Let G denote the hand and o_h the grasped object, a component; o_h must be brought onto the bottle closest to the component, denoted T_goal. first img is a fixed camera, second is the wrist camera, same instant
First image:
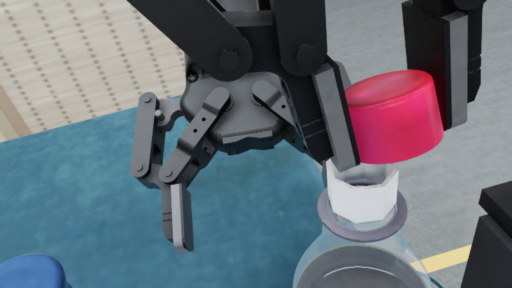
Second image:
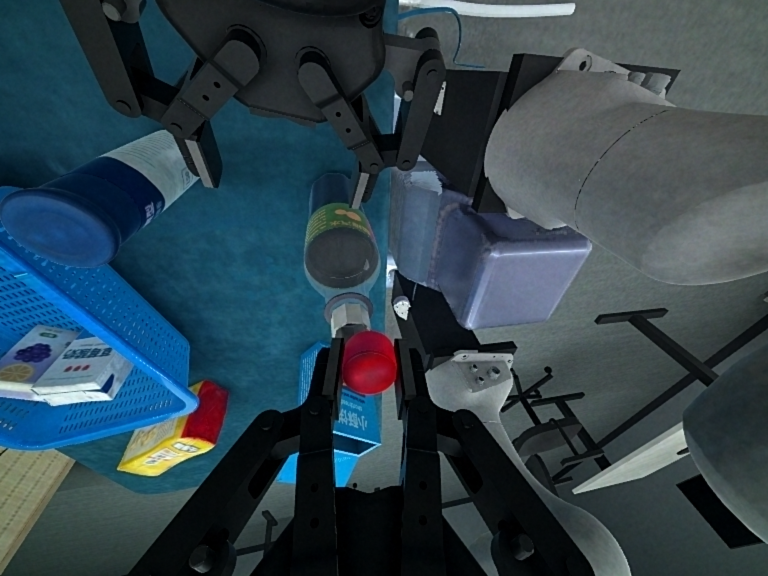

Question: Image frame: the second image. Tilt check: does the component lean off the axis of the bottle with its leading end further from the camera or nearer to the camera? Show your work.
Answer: If it were straight, the component would be seen about 53° from end-on
It's seen about 35° from end-on
Its tail end leans 53 - 35 = 18° nearer to the camera, so its leading end points further from the camera
Answer: Further
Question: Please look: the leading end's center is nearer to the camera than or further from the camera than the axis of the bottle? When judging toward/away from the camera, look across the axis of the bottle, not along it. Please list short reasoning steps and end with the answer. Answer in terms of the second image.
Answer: The second image: leading end at (369, 352), bottle at (351, 335)
The first image: leading end at (393, 140), bottle at (361, 165)
Let g be the gap along the axis, d the offset away from the second image's camera, and s the offset to the right in the second image
s ≈ 8.6 mm
In the second image it looks 11.8 mm out along the axis: 0.75 g + 0.66 d - 0.02 s = 11.8
In the first image it looks 8.3 mm out along the axis: 0.75 g - 0.57 d + 0.34 s = 8.3
Solving: g = 11.2 mm, d = 5.4 mm
Answer: Further
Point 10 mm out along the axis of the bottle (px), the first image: (361, 143)
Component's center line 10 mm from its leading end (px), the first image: (386, 112)
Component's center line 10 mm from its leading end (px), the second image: (369, 363)
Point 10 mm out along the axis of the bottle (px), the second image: (353, 348)
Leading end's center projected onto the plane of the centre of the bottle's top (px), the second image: (366, 338)
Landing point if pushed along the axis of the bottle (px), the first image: (392, 166)
